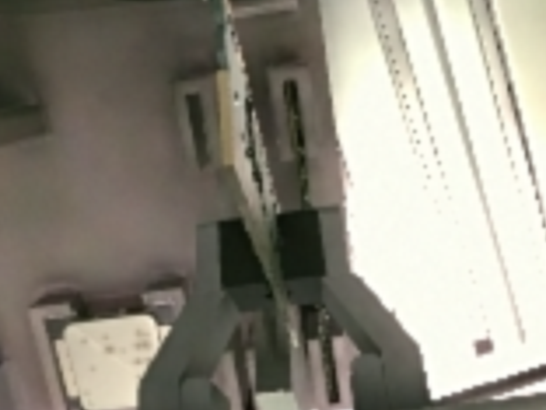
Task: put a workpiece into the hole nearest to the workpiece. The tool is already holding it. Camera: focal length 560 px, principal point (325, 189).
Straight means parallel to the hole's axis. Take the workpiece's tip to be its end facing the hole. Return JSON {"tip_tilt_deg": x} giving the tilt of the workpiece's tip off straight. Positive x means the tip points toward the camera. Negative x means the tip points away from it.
{"tip_tilt_deg": -18}
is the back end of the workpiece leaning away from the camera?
no
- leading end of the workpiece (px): (292, 300)
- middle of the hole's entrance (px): (269, 315)
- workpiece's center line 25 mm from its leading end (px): (286, 282)
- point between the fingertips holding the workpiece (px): (271, 219)
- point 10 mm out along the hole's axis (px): (264, 300)
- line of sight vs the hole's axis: 31°
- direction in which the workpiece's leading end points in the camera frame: [0.01, 0.41, 0.91]
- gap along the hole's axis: 5.2 mm
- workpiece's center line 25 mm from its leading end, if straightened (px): (281, 259)
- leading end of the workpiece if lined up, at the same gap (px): (267, 308)
